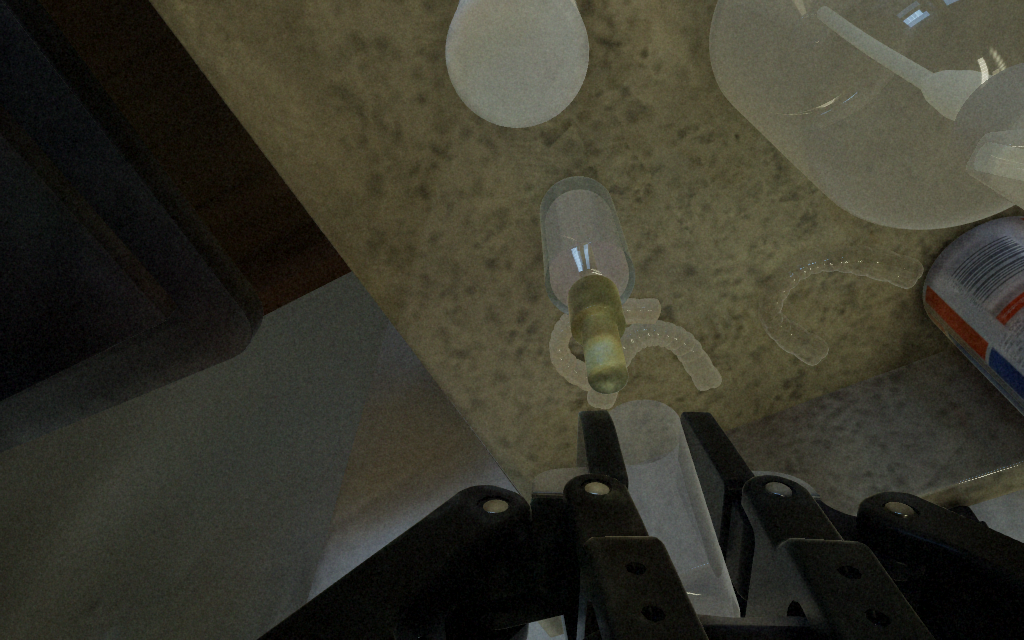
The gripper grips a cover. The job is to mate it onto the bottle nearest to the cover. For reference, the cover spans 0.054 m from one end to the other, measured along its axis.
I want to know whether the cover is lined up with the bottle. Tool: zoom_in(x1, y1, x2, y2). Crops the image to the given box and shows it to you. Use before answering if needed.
zoom_in(430, 270, 800, 640)
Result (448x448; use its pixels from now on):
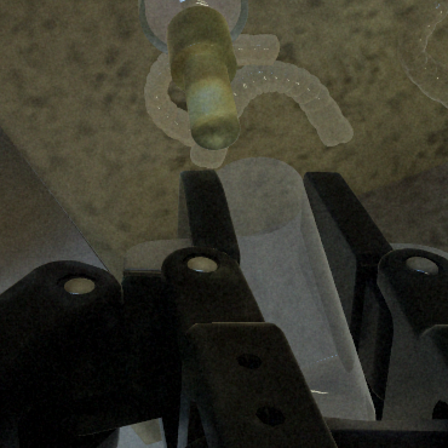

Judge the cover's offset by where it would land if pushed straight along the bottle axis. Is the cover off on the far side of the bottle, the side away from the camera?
No

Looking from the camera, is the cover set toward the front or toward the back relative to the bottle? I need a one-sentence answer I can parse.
It is set toward the front.

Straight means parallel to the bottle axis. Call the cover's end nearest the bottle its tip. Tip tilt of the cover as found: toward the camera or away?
As found, the tip is tilted 2° away from the camera.

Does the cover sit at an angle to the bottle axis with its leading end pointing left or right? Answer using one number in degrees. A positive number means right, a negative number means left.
-1

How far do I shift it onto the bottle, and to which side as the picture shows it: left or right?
5.3 mm to the left
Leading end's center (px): (253, 197)
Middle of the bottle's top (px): (216, 133)
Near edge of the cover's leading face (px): (245, 157)
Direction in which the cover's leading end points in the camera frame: [0.01, -0.50, 0.87]
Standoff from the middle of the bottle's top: 31.4 mm
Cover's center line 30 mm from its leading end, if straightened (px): (279, 312)
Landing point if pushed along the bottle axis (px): (234, 109)
